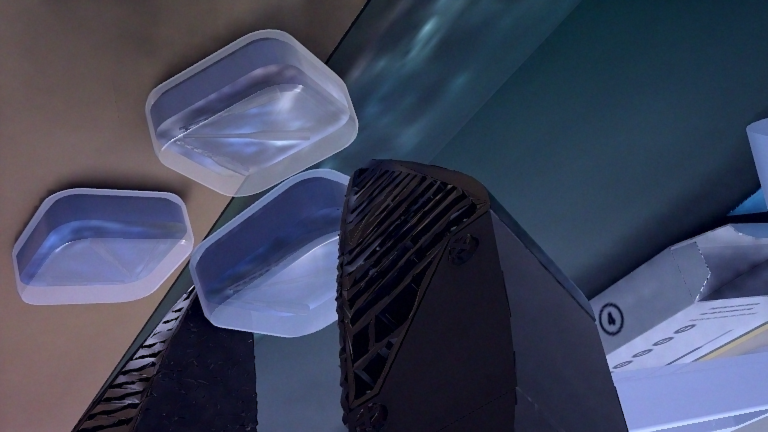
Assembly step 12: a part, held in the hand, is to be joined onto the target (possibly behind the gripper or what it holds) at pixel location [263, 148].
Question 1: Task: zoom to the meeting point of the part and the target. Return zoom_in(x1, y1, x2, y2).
zoom_in(80, 30, 450, 400)
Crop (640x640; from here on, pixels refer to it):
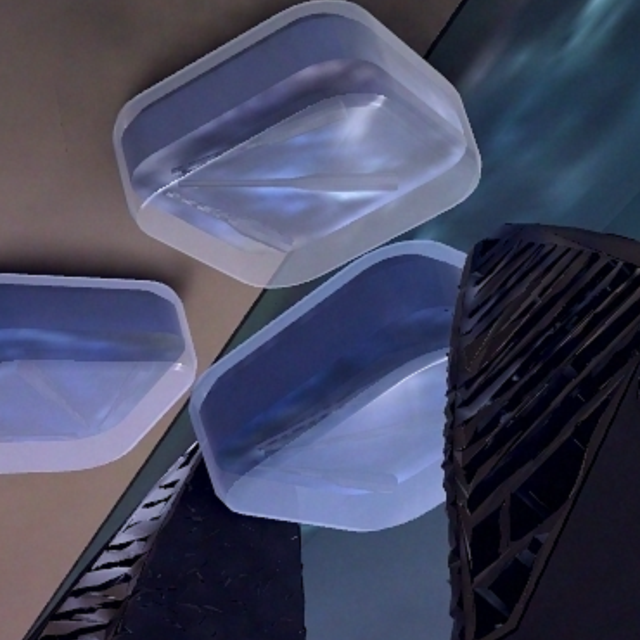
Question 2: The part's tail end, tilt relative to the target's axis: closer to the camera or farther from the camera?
Closer
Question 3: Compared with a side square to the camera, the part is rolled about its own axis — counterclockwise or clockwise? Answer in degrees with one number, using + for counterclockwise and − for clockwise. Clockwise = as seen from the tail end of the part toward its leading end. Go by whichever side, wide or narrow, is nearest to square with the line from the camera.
+28
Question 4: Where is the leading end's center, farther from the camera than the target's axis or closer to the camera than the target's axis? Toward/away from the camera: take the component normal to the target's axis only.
Closer
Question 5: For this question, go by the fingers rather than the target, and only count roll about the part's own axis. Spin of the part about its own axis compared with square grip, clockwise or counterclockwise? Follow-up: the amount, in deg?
0°
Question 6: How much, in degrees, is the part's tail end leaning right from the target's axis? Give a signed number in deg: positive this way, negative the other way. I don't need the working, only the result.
+4
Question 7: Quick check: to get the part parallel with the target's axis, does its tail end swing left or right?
Left
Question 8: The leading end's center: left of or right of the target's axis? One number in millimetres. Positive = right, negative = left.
+2
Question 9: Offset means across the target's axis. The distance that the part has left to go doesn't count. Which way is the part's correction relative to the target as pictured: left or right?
Left
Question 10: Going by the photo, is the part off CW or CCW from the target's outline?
It's off 7° CCW.
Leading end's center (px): x=373, y=343
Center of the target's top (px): x=317, y=205
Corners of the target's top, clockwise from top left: x=111, y=225, x=365, y=81, x=503, y=186, x=278, y=305
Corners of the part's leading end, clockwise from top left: x=157, y=397, x=400, y=217, x=570, y=293, x=352, y=442
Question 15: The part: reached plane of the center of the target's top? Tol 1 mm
No
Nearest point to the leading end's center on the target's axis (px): x=363, y=357
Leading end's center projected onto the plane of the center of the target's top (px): x=326, y=189
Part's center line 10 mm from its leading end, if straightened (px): x=397, y=421
